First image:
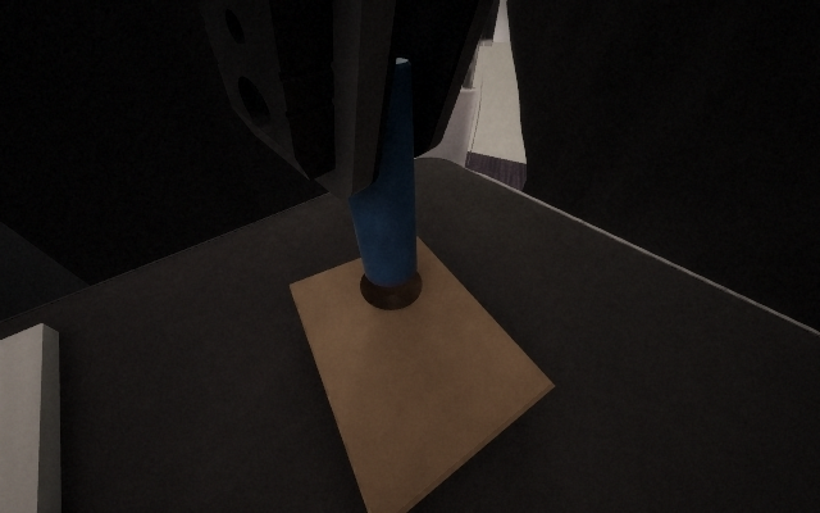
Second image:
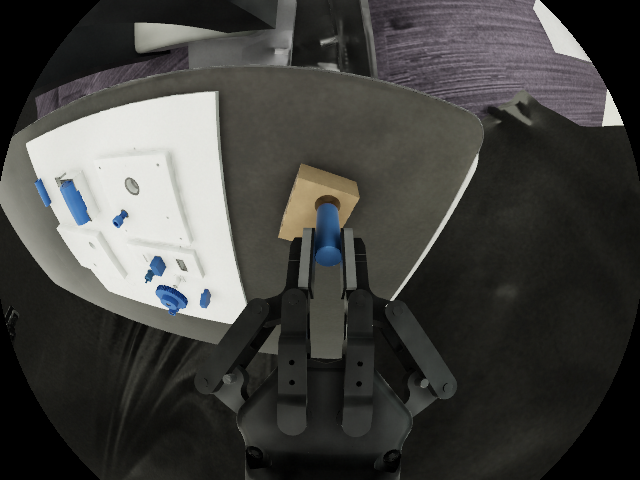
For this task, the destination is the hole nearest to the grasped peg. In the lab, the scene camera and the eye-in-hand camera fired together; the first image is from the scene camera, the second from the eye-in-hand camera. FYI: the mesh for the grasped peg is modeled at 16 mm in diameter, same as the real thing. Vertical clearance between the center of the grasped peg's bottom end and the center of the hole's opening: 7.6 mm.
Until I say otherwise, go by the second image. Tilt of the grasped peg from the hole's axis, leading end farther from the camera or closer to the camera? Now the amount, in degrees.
farther, 6°
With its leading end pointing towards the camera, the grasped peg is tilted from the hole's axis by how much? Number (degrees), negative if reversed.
-6
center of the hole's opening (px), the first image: (391, 283)
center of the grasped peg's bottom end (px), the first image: (391, 268)
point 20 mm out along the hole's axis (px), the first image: (390, 236)
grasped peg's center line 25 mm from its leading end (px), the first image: (381, 193)
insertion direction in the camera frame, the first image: [-0.04, 0.70, 0.72]
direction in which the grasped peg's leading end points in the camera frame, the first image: [0.04, 0.74, 0.67]
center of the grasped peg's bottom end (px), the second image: (327, 211)
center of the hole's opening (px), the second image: (327, 205)
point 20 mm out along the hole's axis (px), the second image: (327, 222)
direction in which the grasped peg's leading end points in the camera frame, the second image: [0.02, -0.62, 0.78]
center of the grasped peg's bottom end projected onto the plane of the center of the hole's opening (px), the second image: (327, 205)
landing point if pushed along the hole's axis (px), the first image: (391, 283)
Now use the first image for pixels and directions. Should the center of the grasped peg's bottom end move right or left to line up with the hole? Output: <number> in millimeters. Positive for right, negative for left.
0.0
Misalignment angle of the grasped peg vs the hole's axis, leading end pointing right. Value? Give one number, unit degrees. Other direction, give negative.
4
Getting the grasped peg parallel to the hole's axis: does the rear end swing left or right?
right
